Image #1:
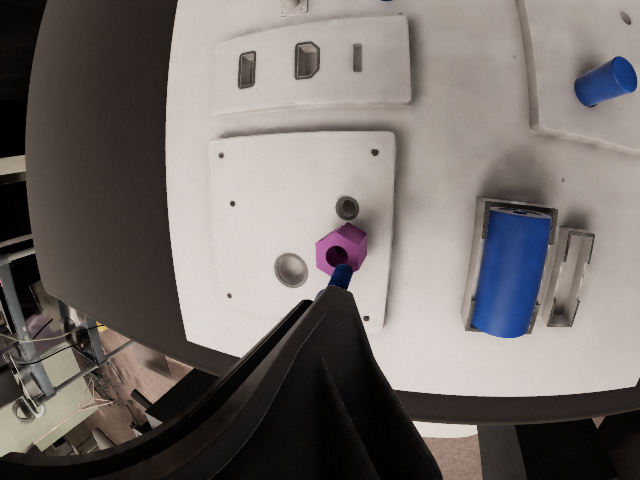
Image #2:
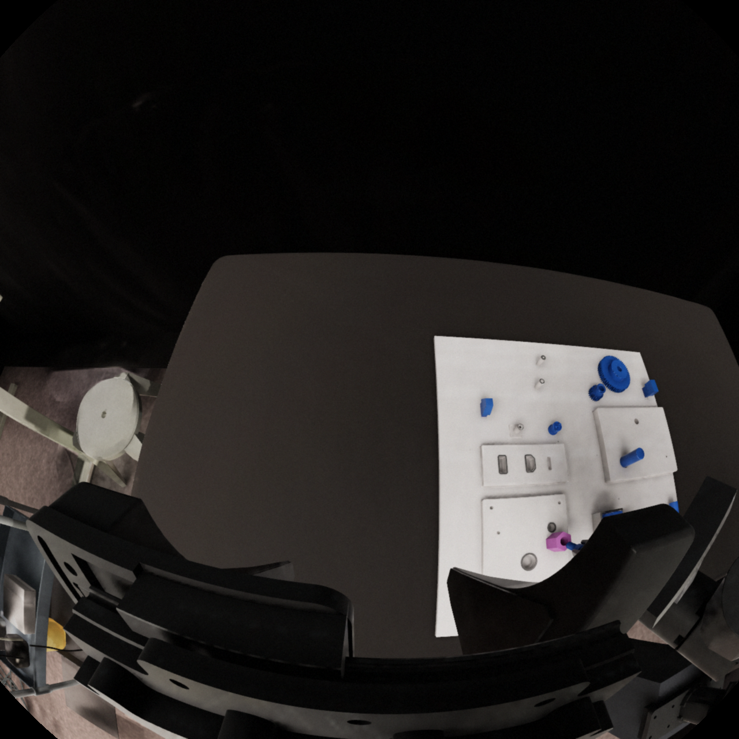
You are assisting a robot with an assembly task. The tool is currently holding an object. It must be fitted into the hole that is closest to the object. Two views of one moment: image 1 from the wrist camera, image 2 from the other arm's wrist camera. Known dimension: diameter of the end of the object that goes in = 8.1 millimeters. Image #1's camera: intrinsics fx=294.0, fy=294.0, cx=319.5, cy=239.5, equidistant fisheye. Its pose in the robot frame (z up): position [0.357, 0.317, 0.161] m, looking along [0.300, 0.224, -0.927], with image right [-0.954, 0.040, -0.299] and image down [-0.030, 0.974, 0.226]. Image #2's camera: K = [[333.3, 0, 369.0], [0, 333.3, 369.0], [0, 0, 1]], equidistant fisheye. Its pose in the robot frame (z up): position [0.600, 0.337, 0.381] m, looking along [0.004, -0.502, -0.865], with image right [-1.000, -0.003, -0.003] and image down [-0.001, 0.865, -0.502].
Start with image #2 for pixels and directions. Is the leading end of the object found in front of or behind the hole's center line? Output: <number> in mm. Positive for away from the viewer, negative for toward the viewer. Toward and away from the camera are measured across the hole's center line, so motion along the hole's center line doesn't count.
4.4
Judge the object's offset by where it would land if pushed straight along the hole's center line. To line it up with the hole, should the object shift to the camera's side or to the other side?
the camera's side
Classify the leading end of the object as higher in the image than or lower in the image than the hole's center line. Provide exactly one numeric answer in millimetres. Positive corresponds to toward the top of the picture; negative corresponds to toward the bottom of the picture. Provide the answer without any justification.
-5.0
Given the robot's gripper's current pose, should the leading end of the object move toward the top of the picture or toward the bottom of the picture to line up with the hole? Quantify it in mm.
5.0 mm up
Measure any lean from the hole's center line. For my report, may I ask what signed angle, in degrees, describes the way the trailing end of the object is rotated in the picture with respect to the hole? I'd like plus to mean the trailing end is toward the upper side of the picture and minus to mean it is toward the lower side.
-16°
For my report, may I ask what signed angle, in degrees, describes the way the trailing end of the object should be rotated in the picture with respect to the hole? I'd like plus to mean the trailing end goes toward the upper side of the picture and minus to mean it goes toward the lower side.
+16°
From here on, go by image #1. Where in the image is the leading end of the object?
(344, 270)
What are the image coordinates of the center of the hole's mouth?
(336, 256)
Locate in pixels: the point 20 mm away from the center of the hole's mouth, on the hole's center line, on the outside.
(323, 271)
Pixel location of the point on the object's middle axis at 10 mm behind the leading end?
(338, 284)
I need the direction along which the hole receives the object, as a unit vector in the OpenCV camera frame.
[0.30, -0.23, 0.93]
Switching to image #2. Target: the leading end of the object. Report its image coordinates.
(568, 545)
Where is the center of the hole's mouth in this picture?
(564, 541)
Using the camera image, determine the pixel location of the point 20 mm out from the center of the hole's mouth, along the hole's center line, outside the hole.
(573, 540)
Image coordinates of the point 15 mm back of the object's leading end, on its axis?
(575, 548)
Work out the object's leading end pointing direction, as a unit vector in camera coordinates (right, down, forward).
[0.02, 0.24, 0.97]
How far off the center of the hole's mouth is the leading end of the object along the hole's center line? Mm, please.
2.7 mm
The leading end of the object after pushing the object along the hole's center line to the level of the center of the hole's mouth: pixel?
(567, 545)
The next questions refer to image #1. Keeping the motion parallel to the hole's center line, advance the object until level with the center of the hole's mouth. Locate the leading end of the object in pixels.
(345, 268)
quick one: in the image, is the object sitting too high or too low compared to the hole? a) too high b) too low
b
